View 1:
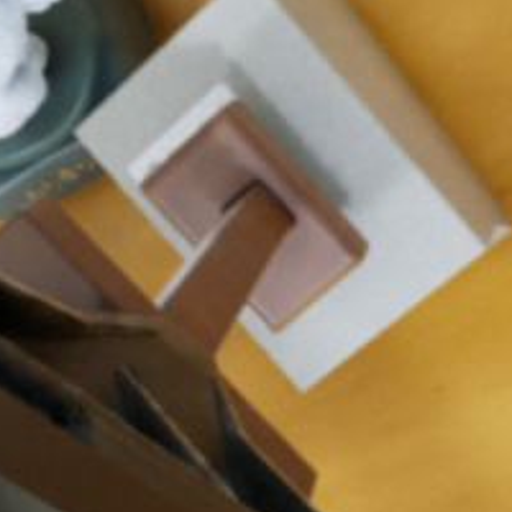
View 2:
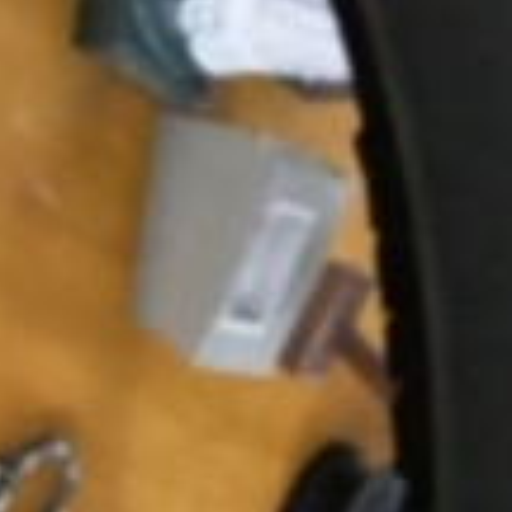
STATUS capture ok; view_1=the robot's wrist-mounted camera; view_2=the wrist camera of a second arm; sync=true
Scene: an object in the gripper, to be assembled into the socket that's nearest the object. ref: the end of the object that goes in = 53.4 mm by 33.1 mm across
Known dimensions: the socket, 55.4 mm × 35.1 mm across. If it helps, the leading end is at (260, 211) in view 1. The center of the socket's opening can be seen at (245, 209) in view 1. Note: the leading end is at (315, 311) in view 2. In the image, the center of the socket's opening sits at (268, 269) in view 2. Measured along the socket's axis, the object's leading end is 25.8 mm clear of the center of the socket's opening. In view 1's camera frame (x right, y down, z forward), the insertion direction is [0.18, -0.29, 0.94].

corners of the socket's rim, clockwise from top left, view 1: (140, 174), (224, 97), (352, 245), (265, 316)
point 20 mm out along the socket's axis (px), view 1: (225, 226)
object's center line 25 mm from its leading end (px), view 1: (241, 234)
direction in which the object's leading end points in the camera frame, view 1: [0.09, -0.29, 0.95]
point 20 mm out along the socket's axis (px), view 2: (297, 295)
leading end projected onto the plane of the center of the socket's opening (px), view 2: (279, 278)
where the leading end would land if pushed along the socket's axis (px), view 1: (285, 189)
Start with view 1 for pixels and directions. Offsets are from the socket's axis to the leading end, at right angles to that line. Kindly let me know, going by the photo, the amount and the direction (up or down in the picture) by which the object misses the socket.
Up, 6.4 mm
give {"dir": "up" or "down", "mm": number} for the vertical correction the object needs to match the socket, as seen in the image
{"dir": "down", "mm": 6.4}
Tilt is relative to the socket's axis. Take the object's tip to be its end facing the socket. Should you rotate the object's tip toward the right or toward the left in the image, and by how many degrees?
Toward the right, 5°
